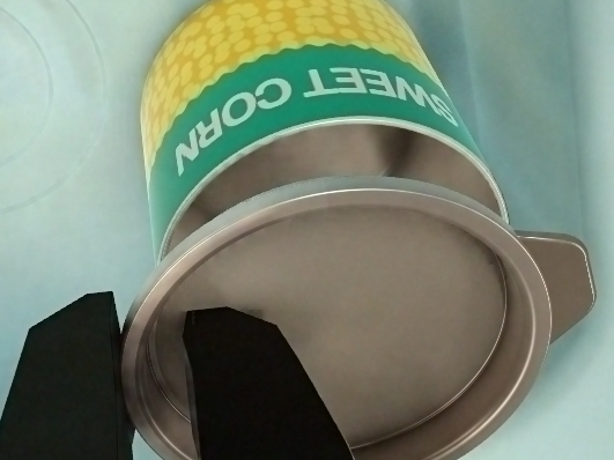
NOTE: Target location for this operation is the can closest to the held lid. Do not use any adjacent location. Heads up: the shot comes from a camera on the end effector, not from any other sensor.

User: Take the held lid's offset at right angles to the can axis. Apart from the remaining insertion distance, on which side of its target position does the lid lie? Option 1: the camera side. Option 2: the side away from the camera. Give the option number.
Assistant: 1
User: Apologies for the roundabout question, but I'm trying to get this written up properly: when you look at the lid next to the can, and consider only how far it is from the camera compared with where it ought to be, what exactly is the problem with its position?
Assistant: It's too close to the camera
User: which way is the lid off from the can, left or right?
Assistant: left
